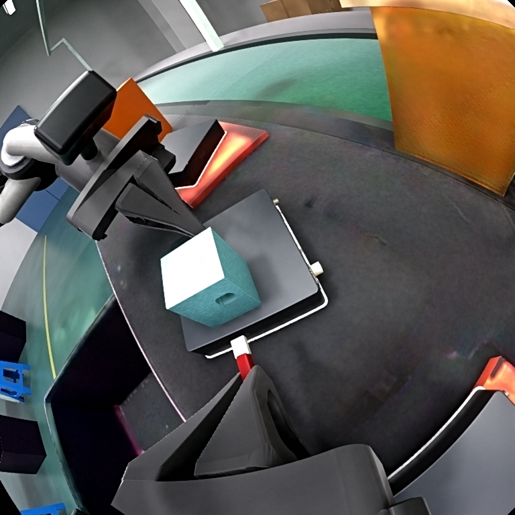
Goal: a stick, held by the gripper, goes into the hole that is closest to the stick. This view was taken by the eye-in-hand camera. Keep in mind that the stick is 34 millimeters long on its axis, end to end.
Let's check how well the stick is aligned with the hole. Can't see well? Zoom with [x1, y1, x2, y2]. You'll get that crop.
[170, 250, 310, 390]
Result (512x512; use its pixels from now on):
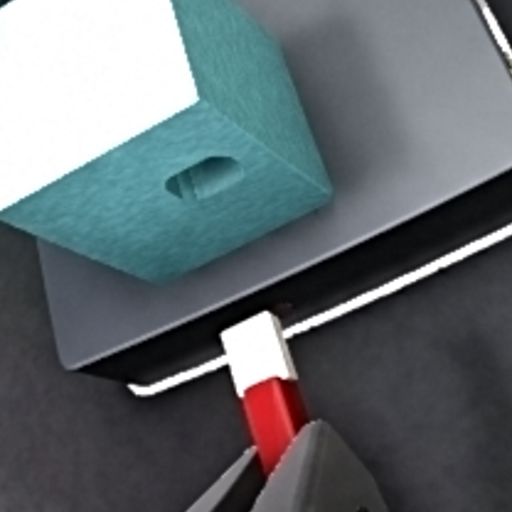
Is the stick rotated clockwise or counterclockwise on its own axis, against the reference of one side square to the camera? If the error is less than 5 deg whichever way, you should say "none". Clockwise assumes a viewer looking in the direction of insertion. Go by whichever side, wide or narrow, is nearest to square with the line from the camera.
counterclockwise
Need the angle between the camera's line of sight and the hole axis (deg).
62 deg
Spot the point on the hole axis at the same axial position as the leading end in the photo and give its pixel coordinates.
(247, 316)
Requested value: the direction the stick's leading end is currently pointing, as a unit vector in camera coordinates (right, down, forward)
[-0.30, -0.71, 0.64]
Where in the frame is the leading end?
(249, 324)
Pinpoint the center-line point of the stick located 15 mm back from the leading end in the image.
(278, 417)
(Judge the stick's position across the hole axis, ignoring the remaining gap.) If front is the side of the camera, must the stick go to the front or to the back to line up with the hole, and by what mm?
To the front, 3.9 mm.
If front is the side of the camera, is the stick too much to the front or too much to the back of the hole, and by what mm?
Too much to the back, 3.9 mm.
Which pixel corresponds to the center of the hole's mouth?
(205, 178)
